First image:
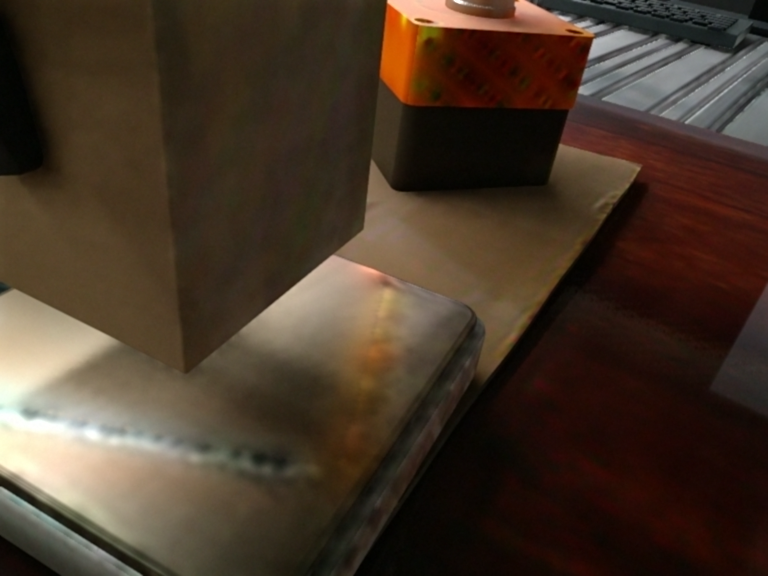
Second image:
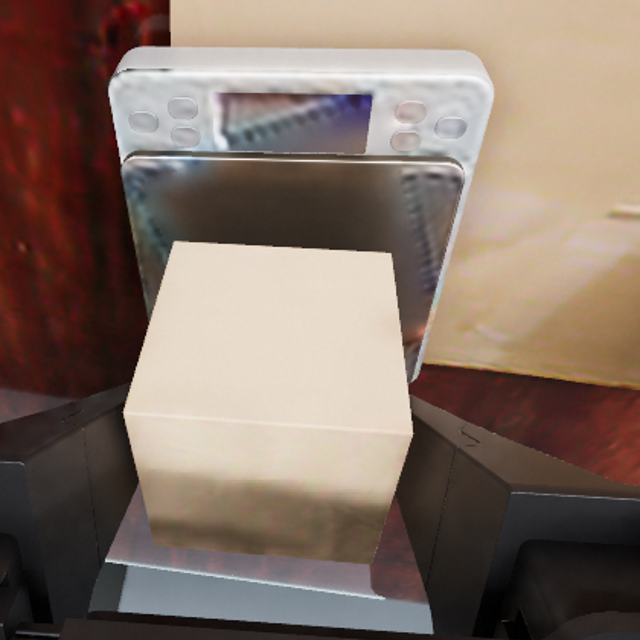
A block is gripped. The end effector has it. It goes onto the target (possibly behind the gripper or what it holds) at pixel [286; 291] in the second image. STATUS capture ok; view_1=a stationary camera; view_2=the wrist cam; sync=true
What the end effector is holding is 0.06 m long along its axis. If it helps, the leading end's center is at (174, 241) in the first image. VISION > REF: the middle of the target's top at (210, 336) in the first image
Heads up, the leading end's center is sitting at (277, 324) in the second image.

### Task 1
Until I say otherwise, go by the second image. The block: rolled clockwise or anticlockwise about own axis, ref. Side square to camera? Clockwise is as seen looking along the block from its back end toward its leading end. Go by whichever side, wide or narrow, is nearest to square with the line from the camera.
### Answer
Anticlockwise
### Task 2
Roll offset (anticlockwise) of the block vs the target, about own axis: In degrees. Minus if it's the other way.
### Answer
-1
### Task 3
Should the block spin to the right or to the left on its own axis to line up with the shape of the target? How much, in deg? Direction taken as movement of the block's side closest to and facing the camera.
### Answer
Left, 1°
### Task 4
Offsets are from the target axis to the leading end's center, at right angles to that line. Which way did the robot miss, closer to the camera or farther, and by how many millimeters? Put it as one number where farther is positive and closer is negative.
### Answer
-7 mm
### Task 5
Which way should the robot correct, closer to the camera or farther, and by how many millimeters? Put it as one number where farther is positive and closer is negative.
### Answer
+7 mm
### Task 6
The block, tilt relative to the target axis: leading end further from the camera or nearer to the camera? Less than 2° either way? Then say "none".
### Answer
none
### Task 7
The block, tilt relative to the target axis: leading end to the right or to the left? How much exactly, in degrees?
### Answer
Right, 1°
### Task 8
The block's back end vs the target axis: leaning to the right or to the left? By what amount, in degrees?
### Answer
Left, 1°
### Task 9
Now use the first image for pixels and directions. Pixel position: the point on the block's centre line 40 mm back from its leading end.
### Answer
(156, 47)
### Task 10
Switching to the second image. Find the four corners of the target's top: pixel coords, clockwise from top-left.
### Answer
(115, 154), (471, 162), (410, 391), (158, 380)
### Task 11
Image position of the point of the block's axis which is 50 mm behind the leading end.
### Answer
(266, 464)
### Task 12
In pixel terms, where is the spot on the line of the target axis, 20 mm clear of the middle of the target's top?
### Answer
(284, 333)
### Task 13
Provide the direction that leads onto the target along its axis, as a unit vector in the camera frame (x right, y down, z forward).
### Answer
[0.07, -0.70, 0.71]
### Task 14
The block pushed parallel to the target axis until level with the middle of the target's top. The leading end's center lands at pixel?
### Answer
(280, 275)
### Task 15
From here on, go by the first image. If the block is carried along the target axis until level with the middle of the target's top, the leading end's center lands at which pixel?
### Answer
(180, 329)
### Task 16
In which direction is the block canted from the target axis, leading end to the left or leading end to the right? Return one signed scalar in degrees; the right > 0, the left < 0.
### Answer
1
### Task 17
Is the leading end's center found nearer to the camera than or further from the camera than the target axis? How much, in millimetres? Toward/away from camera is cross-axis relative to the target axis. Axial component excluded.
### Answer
Further, 3 mm
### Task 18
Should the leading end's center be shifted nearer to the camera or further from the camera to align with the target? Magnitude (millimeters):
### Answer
Nearer, 3 mm
